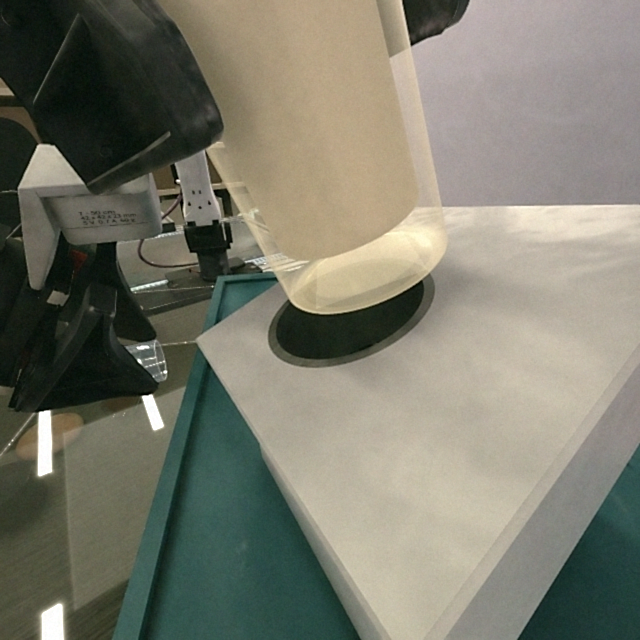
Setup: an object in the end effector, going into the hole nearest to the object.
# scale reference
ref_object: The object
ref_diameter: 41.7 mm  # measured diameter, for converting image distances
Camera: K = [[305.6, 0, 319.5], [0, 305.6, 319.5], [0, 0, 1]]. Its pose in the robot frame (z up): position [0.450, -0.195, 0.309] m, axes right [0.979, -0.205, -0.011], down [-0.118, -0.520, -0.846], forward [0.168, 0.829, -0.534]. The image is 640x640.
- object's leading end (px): (362,265)
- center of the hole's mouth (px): (344,303)
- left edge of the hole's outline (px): (275,330)
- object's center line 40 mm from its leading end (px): (295,87)
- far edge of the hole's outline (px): (335,272)
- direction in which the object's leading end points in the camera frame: [0.39, 0.76, 0.52]
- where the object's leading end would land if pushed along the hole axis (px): (372,294)
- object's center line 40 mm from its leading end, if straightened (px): (299,85)
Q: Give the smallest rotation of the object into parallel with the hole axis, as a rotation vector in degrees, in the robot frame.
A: [0, 1, 0]
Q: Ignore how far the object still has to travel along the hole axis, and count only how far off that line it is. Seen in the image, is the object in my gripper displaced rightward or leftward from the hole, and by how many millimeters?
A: Rightward, 8.1 mm
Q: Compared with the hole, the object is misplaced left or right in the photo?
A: Right
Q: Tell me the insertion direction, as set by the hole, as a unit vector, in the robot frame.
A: [0.37, -0.04, -0.93]
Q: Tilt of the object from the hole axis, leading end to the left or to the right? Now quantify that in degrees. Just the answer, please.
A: right, 1°
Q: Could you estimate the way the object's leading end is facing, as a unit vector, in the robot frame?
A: [0.38, -0.05, -0.92]
